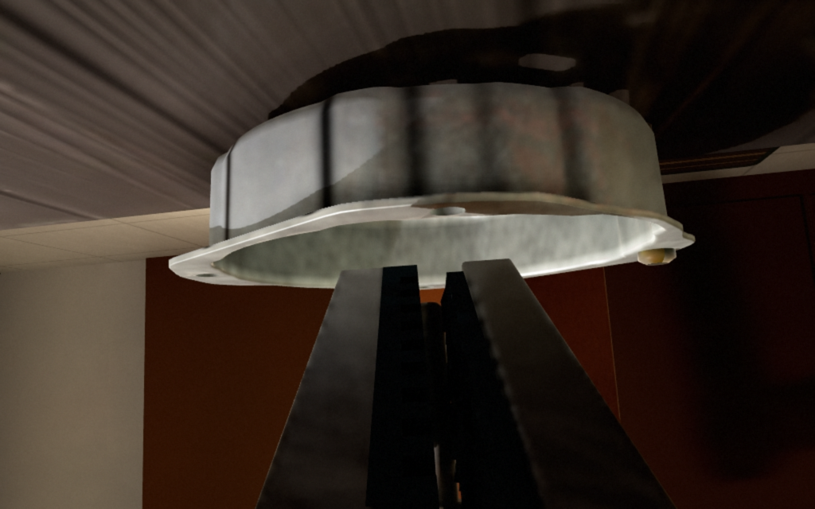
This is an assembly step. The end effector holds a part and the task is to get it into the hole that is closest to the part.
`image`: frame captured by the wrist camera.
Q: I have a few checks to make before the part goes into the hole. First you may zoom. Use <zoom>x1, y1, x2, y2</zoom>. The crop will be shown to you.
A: <zoom>250, 109, 650, 509</zoom>
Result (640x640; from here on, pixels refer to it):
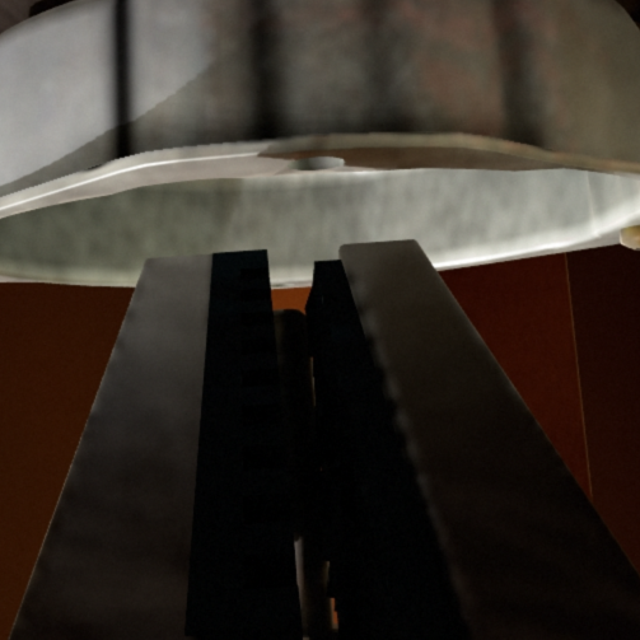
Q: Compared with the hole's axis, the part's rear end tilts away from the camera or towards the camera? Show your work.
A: If it were straight, the part would be seen about 86° from end-on
It's seen about 80° from end-on
Its rear end leans 86 - 80 = 6° towards the camera, so its leading end points away from the camera
=> Towards
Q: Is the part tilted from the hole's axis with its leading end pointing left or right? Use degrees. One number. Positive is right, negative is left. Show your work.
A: Leading end at x=283, y=312
20 mm back along its center line: x=302, y=564
If it were straight, that would be at x=298, y=562
The difference has a component of 4.3 px right
At about 12.67 px/mm, that's 4.3 / 12.67 = 0.3 mm
Its rear end leans asin(0.3 / 20) = 1° that way, so its leading end points left
=> -1
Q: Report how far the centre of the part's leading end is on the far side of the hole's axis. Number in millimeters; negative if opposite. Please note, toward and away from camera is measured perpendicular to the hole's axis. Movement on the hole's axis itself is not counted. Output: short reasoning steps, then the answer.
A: Leading end at x=283, y=312, hole at x=316, y=163
Gap along the axis ≈ 11.6 mm
Pushed straight in, it lands at x=274, y=175
Its miss has a component of 9.0 px away from the camera
Scale that way ≈ 2.67 px/mm
Offset = 9.0 / 2.67 = 3.4 mm
=> 3.4
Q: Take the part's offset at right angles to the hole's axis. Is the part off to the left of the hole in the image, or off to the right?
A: It's off to the left.
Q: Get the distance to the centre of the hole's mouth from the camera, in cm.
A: 7.9 cm
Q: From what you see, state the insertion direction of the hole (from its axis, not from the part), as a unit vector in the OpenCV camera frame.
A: [-0.05, -0.99, 0.16]
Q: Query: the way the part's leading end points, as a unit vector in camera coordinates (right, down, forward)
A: [-0.07, -0.97, 0.25]
